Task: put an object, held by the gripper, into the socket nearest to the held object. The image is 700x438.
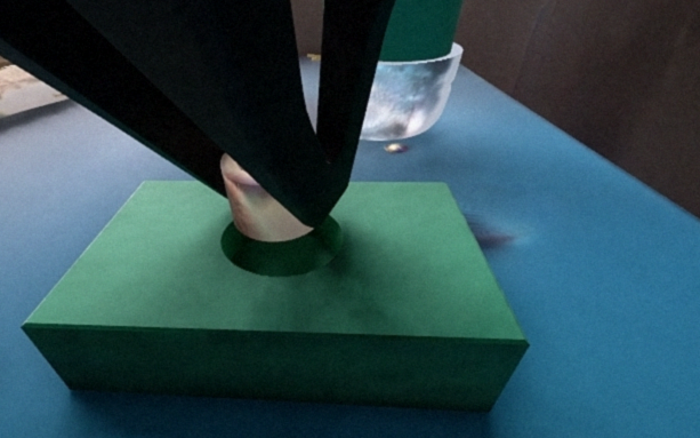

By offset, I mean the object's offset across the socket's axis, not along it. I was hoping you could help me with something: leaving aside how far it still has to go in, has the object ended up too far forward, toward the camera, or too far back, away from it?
back

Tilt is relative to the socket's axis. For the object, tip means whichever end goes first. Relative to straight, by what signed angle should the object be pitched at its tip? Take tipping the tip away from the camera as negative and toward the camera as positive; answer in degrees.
+4°

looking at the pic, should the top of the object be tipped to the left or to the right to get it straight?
right

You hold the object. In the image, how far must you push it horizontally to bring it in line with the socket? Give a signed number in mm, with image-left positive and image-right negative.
-1 mm
